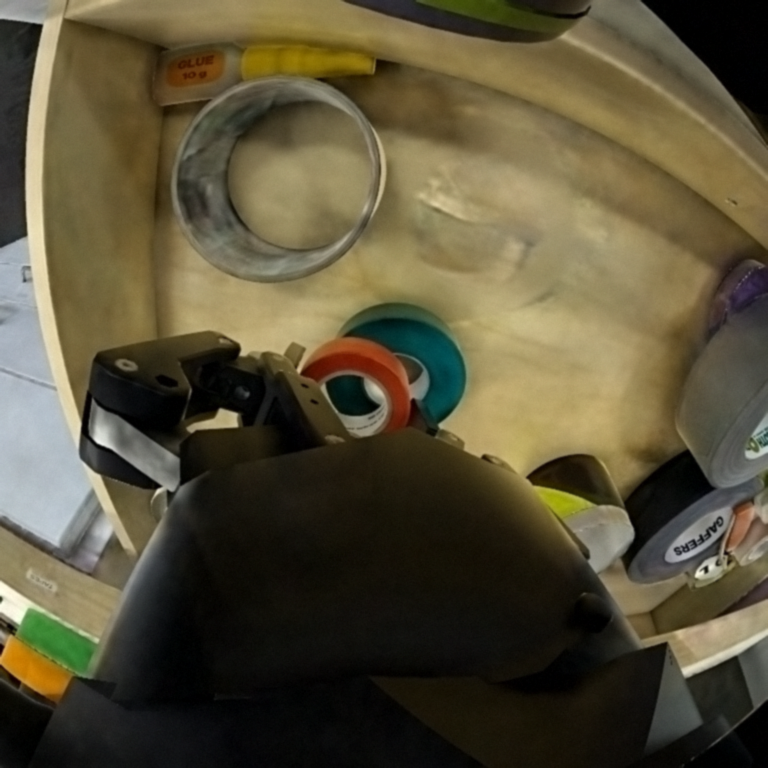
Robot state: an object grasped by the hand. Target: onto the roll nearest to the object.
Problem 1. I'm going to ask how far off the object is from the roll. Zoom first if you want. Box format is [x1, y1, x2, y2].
[210, 160, 530, 480]
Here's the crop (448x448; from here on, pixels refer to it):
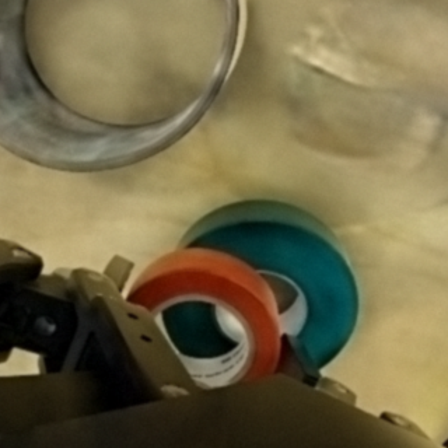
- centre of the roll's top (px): (259,312)
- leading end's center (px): (201,318)
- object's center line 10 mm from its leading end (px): (199,333)
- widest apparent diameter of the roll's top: 198 px
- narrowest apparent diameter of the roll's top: 168 px
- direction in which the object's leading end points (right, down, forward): [0.01, -0.46, 0.89]
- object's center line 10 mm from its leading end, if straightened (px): (198,335)
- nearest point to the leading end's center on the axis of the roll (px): (259,329)
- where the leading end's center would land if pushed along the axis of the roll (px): (204,302)
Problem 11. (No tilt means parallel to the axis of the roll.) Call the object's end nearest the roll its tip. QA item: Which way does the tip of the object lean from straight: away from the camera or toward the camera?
The tip leans 6° away from the camera.
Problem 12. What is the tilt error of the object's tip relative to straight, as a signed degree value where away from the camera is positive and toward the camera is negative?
+6°
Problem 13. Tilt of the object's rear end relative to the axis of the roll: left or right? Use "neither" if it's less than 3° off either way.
neither
